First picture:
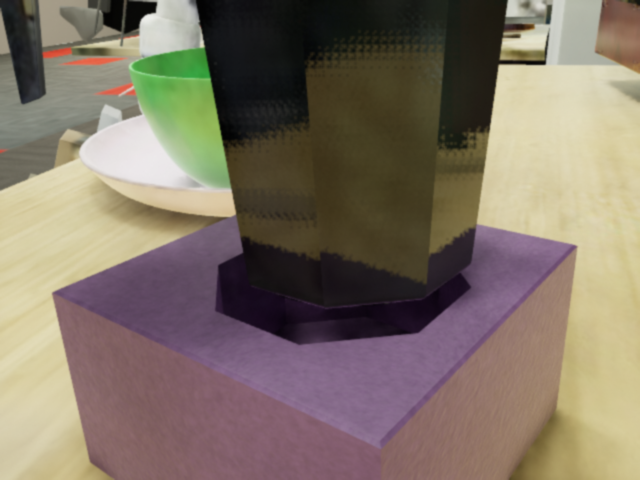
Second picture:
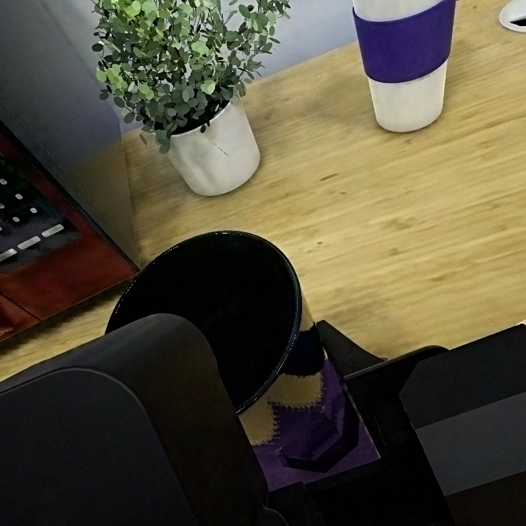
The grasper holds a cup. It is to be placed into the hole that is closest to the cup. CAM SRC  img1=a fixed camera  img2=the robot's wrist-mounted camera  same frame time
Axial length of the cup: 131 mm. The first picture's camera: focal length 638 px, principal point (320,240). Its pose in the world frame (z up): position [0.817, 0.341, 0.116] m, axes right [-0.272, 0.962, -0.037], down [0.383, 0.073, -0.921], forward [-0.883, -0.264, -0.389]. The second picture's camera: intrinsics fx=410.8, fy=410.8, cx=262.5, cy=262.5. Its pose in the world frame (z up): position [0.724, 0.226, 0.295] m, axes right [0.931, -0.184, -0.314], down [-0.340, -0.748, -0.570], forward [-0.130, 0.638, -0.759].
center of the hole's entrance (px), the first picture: (338,275)
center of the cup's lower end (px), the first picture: (354,262)
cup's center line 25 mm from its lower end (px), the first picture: (351,158)
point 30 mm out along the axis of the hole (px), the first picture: (334,150)
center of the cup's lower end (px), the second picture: (302,413)
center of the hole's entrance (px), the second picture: (310,417)
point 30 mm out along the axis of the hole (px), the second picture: (297,401)
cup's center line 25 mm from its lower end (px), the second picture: (289,401)
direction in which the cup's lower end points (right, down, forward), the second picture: [0.36, 0.53, 0.77]
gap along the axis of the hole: 2 mm
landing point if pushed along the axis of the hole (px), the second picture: (303,414)
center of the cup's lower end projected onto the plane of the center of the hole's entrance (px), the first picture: (354,270)

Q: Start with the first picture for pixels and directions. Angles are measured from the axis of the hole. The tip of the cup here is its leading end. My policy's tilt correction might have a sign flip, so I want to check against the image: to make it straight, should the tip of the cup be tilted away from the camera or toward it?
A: The tip should be tilted away from the camera.

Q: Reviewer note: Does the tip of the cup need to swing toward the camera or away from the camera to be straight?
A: The tip needs to swing 3° away from the camera.

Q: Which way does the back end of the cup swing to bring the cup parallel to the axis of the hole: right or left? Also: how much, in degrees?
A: 1° right

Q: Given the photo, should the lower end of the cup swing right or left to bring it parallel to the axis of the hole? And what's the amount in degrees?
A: 1° left

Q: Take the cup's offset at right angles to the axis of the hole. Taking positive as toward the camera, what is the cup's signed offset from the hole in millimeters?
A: -3 mm

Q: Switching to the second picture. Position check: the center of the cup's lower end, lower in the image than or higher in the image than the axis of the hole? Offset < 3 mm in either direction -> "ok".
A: ok

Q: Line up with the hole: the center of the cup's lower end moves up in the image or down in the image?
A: down
